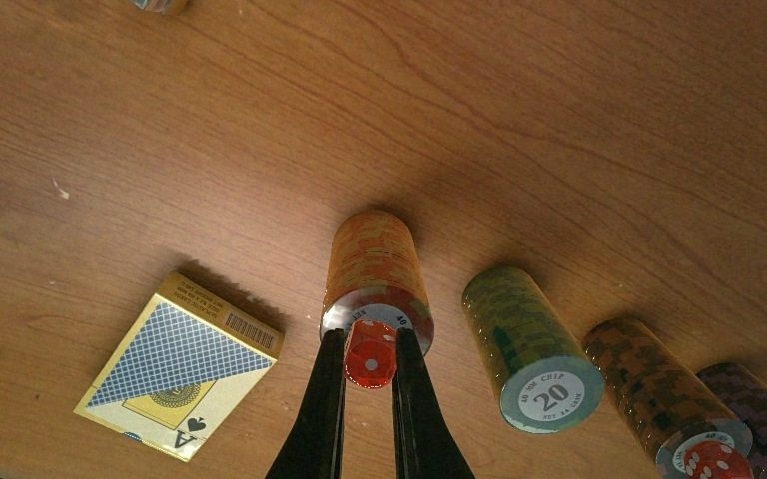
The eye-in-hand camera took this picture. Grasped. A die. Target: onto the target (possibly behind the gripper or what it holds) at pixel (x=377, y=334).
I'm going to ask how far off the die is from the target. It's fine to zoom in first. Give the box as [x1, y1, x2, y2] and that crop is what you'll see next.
[270, 210, 510, 450]
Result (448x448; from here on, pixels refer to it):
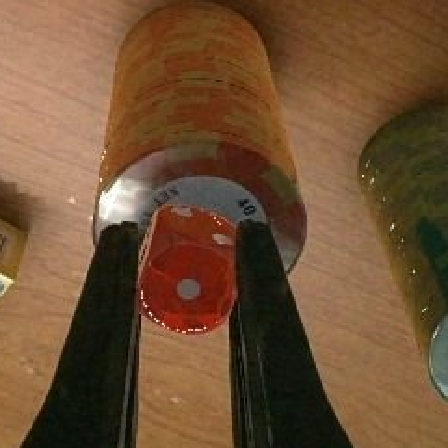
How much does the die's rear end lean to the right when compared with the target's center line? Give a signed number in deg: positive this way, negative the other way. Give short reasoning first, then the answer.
Leading end at (186, 248)
10 mm back along its center line: (187, 272)
If it were straight, that would be at (187, 286)
The difference has a component of 0.7 px to the right
At about 5.97 px/mm, that's 0.7 / 5.97 = 0.1 mm
Its rear end leans asin(0.1 / 10) = 1° that way, so its leading end points to the left
Answer: 1
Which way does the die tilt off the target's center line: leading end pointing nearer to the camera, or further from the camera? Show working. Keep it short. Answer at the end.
Leading end at (186, 248)
10 mm back along its center line: (187, 272)
If it were straight, that would be at (187, 286)
The difference has a component of 11.9 px nearer to the camera
At about 4.7 px/mm, that's 11.9 / 4.7 = 2.5 mm
Its rear end leans asin(2.5 / 10) = 14° that way, so its leading end points further from the camera
Answer: further
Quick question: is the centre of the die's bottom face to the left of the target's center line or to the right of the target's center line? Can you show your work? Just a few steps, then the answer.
Leading end at (186, 248), target at (200, 232)
Gap along the axis ≈ 4.0 mm
Pushed straight on, it lands at (186, 233)
Its miss has a component of 13.5 px to the left
Scale that way ≈ 5.43 px/mm
Offset = 13.5 / 5.43 = 2.5 mm
Answer: left
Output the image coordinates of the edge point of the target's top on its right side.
(307, 228)
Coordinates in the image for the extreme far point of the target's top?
(202, 315)
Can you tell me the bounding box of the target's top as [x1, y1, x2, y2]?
[91, 140, 306, 315]
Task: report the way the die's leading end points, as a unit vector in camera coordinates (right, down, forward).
[-0.05, -0.18, 0.98]
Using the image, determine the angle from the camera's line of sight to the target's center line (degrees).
38 degrees
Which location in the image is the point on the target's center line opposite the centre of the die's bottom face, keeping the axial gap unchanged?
(200, 246)
